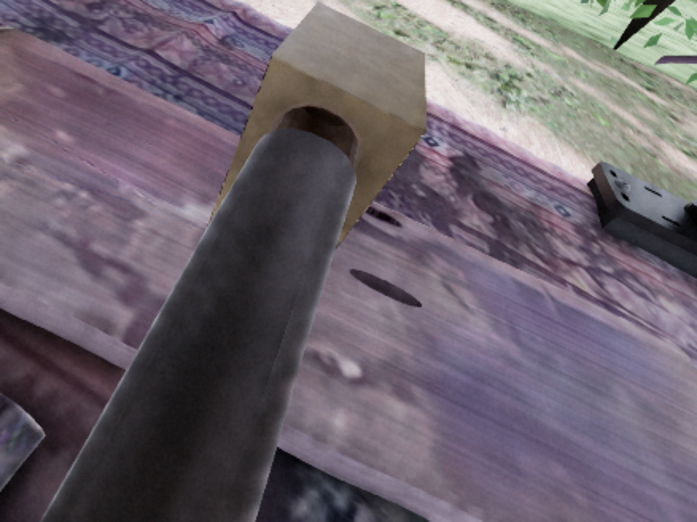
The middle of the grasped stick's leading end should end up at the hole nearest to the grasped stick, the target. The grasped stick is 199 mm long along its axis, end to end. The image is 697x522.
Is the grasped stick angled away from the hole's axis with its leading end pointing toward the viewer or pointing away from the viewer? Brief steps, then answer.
If it were straight, the grasped stick would be seen about 40° from end-on
It's seen about 51° from end-on
Its tail end leans 51 - 40 = 11° away from the viewer, so its leading end points toward the viewer
So: toward
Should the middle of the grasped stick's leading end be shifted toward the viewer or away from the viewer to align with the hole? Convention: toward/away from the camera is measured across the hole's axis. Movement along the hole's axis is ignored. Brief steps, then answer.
Leading end at (303, 168), hole at (313, 145)
Gap along the axis ≈ 24.2 mm
Pushed straight in, it lands at (325, 115)
Its miss has a component of 32.0 px toward the viewer
Scale that way ≈ 3.03 px/mm
Offset = 32.0 / 3.03 = 10.6 mm
So: away
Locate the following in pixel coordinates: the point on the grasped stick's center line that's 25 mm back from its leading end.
(259, 271)
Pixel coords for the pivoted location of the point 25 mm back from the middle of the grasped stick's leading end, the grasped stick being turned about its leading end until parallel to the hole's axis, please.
(267, 257)
